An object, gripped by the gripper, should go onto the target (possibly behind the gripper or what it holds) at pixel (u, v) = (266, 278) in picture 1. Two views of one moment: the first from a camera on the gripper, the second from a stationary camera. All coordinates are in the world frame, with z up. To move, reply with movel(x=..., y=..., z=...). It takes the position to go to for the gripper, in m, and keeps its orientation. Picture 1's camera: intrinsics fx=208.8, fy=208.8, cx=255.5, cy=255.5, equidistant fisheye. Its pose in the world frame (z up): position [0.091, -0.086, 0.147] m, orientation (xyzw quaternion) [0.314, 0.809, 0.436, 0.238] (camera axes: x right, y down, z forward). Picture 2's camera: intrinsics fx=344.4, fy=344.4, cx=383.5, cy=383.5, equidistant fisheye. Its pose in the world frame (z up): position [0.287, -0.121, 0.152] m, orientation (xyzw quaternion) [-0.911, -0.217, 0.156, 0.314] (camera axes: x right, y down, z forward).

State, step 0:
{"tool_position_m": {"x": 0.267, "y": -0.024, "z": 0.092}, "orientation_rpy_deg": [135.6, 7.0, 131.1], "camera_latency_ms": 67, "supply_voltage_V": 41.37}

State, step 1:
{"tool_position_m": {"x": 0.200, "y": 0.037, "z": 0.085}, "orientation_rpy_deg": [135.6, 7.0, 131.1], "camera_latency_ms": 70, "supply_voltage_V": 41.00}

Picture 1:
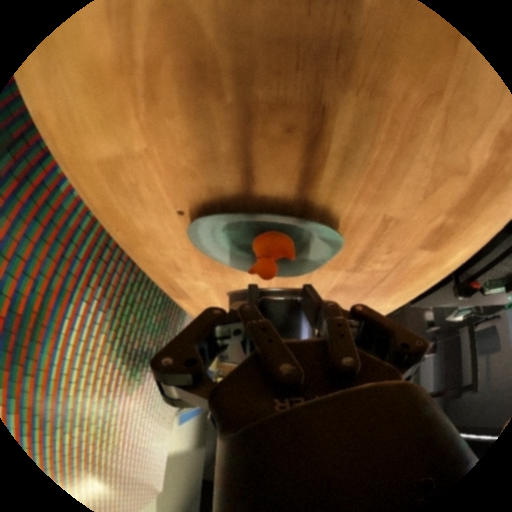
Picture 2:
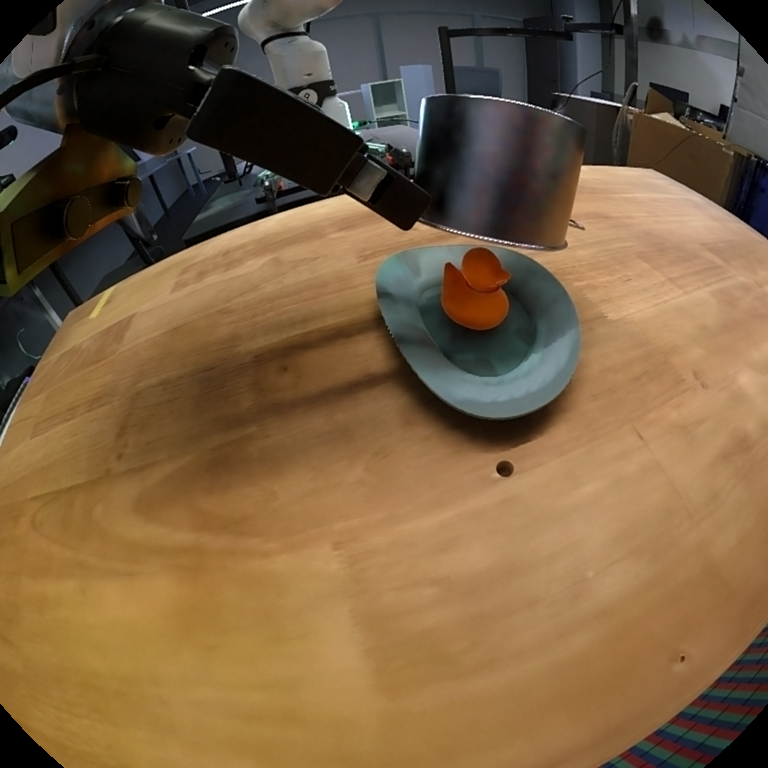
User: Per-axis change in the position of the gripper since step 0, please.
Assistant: {"x": -0.067, "y": 0.061, "z": -0.007}
